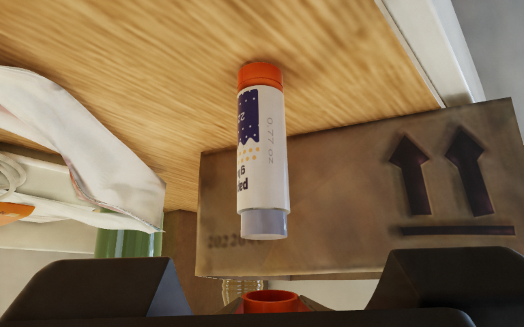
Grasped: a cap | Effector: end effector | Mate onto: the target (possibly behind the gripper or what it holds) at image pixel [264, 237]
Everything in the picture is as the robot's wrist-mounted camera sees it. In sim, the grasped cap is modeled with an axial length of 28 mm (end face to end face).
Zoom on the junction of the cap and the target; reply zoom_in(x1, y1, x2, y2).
zoom_in(180, 197, 310, 327)
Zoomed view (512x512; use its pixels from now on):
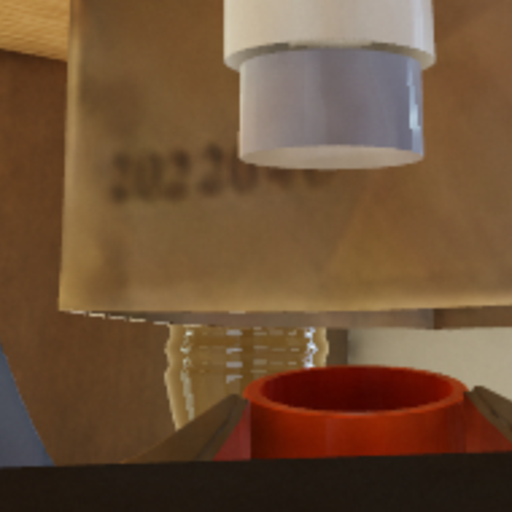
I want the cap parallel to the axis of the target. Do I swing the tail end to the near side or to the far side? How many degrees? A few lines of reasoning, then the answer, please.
If it were straight, the cap would be seen about 92° from end-on
It's seen about 102° from end-on
Its tail end leans 102 - 92 = 10° to the far side, so its leading end points to the near side
Answer: Near side, 10 deg
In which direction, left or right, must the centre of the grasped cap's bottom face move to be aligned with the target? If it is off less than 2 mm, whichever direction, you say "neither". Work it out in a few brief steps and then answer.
Leading end at (356,388), target at (331,158)
Gap along the axis ≈ 25.8 mm
Pushed straight on, it lands at (353,168)
Its miss has a component of 21.8 px right
Scale that way ≈ 8.19 px/mm
Offset = 21.8 / 8.19 = 2.7 mm
Answer: Left
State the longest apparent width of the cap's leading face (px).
225 px
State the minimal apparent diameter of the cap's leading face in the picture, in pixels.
52 px
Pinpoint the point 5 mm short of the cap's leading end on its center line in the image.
(356,432)
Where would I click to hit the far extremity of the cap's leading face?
(355,364)
